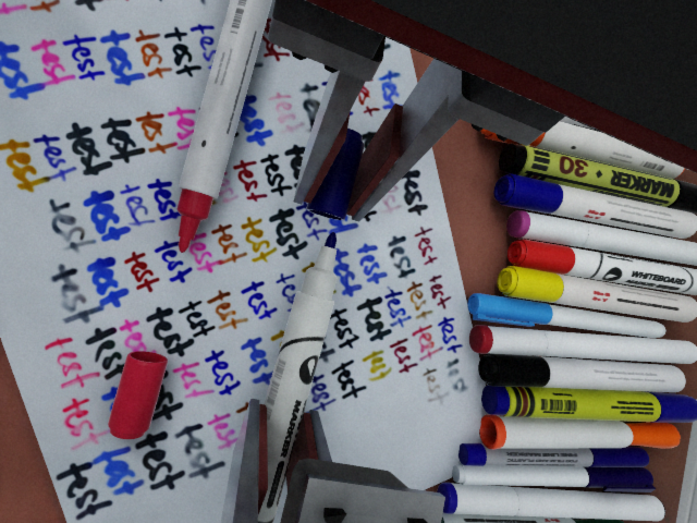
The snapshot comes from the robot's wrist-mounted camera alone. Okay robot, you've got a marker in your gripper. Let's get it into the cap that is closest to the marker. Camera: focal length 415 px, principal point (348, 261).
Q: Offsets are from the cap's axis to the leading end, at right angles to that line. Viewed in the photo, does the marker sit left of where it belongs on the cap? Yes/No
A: No
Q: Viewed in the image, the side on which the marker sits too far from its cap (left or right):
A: Right
